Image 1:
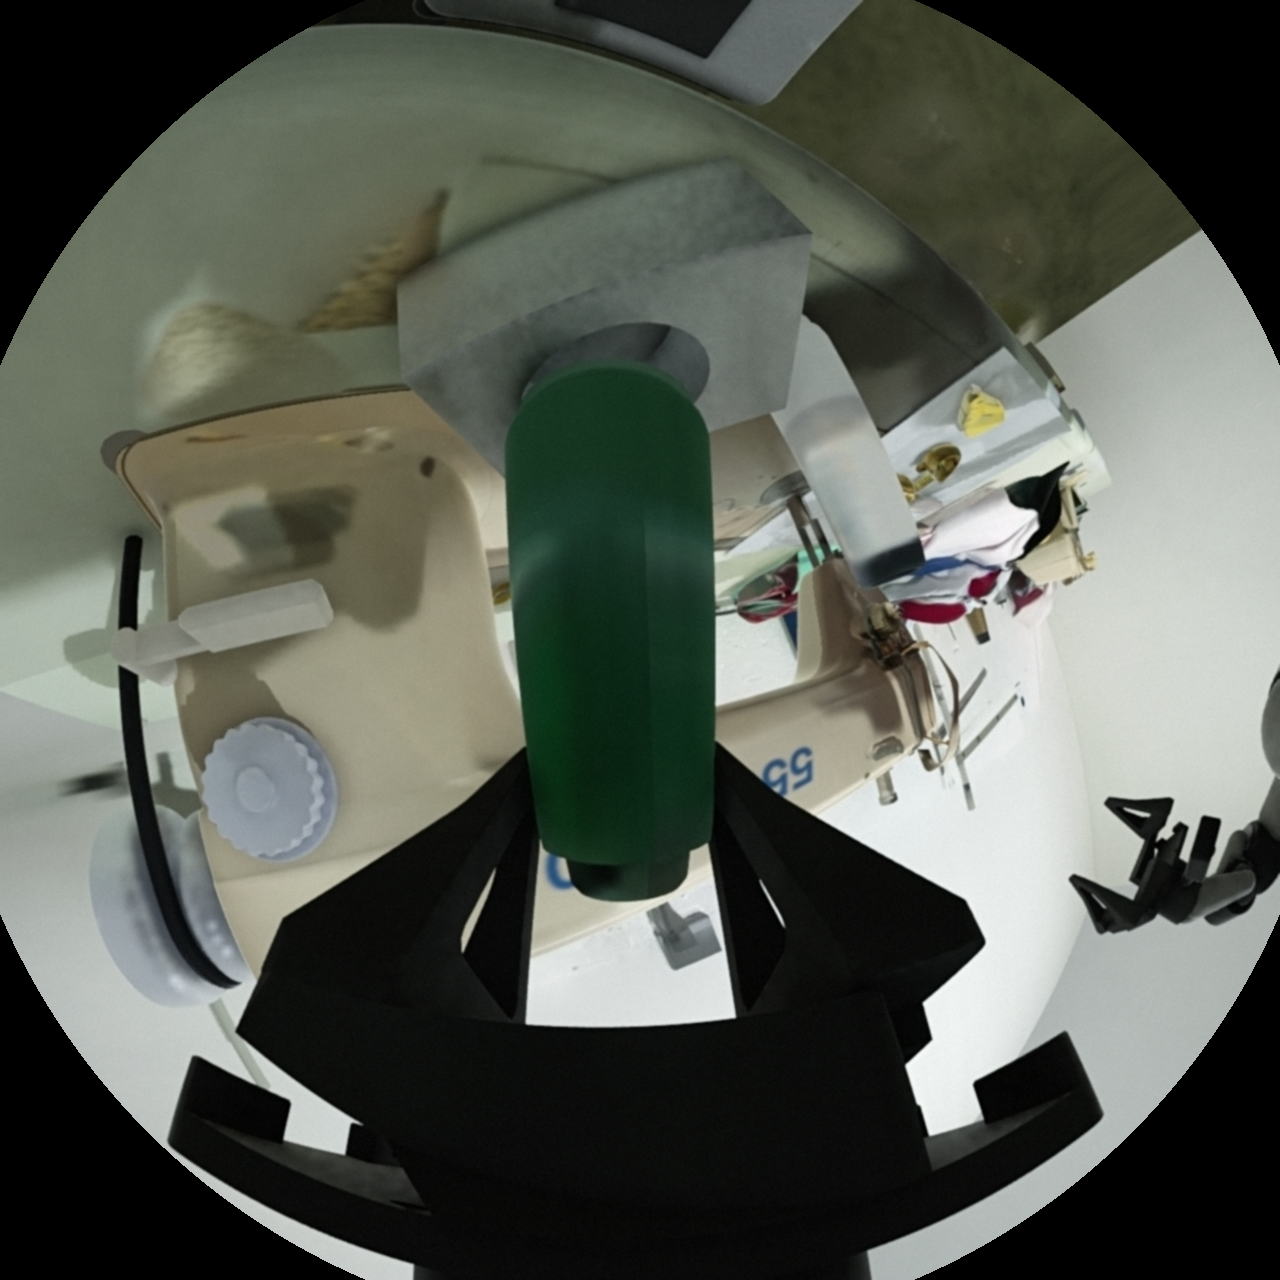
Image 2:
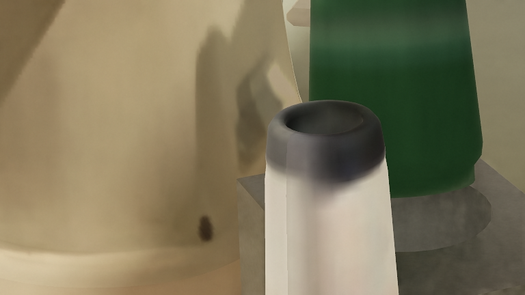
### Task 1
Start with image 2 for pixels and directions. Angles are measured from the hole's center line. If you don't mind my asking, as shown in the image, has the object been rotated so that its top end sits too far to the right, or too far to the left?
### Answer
Its top end sits 3° too far to the left.
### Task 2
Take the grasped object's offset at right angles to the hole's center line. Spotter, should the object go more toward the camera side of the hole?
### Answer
Yes
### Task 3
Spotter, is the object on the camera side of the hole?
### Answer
No
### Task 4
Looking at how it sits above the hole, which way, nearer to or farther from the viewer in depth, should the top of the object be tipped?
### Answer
Toward the viewer
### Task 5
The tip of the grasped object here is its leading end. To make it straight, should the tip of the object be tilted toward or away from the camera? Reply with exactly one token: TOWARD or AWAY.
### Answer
AWAY
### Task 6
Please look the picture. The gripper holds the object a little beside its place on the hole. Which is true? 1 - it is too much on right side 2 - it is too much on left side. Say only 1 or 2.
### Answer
2
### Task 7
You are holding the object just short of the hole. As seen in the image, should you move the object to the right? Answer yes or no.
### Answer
Yes
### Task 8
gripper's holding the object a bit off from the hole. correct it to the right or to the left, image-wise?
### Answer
to the right
